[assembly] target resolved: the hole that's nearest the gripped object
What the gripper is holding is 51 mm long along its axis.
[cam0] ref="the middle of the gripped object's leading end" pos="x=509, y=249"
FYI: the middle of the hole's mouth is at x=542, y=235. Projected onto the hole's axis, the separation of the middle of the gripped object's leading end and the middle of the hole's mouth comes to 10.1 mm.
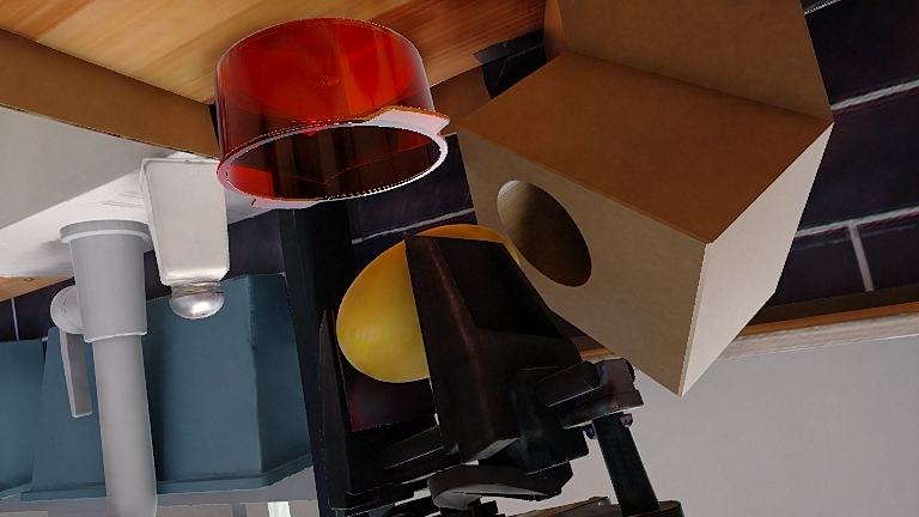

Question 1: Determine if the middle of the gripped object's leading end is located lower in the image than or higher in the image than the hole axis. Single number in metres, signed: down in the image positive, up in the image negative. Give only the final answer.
-0.003
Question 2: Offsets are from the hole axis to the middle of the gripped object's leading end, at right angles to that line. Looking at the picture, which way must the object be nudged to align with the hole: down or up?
Down
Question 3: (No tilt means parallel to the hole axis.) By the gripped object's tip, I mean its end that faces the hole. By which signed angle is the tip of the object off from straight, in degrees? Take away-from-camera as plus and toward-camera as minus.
-3°
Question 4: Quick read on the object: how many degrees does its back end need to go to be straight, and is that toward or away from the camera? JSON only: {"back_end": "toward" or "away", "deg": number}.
{"back_end": "toward", "deg": 3}
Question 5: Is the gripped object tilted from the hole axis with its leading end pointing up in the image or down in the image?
Down
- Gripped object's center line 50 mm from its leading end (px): x=349, y=353
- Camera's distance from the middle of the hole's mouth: 14.9 cm
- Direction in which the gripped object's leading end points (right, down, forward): [0.81, -0.51, 0.29]
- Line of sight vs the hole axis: 61°
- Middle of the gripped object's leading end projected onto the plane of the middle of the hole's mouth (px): x=535, y=228
